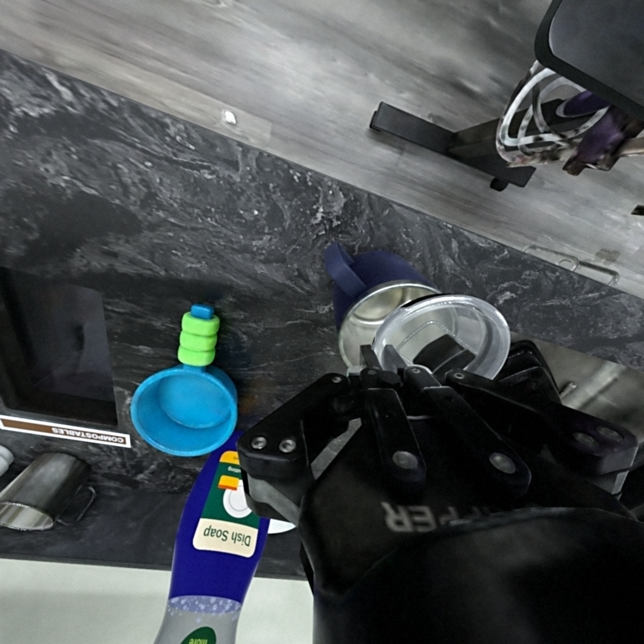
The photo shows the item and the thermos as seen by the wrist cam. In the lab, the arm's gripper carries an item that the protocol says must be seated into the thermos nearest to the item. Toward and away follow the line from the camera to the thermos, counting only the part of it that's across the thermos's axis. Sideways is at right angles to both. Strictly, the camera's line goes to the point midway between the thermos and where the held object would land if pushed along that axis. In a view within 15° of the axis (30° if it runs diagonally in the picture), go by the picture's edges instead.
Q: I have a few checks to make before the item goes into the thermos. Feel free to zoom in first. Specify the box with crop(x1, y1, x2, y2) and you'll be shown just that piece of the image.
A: crop(300, 240, 620, 560)
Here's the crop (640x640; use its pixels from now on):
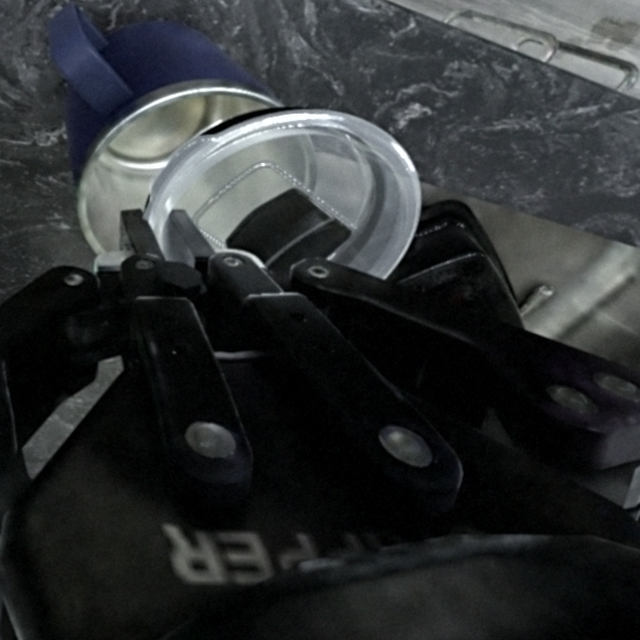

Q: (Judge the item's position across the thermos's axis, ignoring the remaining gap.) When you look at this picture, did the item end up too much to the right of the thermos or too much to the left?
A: right

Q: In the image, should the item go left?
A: Yes

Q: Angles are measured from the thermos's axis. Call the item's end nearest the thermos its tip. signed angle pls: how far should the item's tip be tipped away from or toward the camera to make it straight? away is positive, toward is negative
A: -2°
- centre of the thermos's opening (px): (196, 199)
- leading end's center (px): (252, 206)
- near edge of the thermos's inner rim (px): (143, 115)
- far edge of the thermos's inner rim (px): (240, 268)
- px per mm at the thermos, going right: 2.7
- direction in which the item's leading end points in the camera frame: [-0.01, -0.47, 0.88]
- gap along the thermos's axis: 6.7 mm
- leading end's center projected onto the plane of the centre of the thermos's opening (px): (245, 195)
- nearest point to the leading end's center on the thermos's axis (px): (201, 209)
